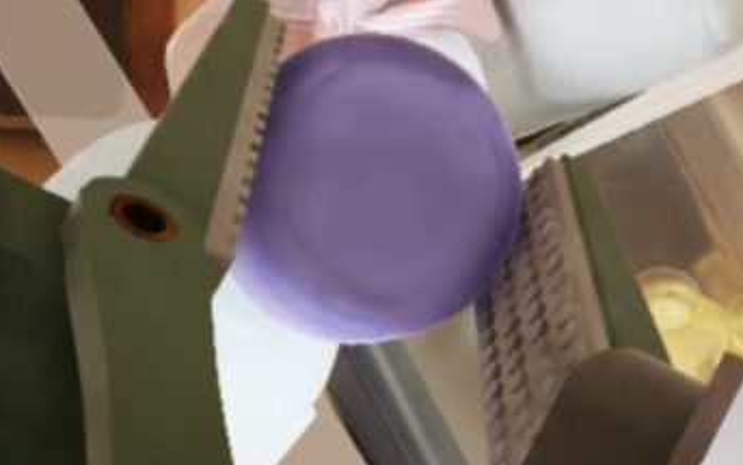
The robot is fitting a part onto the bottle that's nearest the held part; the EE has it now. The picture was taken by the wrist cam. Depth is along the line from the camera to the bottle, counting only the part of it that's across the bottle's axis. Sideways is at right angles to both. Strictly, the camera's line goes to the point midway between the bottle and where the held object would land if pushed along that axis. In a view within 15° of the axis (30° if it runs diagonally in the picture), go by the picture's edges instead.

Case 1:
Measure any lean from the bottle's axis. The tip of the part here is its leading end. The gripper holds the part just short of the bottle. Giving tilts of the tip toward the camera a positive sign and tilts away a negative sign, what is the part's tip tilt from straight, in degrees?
-7°
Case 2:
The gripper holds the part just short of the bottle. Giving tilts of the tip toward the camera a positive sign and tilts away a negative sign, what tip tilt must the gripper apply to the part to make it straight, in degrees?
+7°
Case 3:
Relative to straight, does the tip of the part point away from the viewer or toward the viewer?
away
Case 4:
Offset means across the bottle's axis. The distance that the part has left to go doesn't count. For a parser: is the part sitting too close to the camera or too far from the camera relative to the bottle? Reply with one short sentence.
It is too far from the camera.
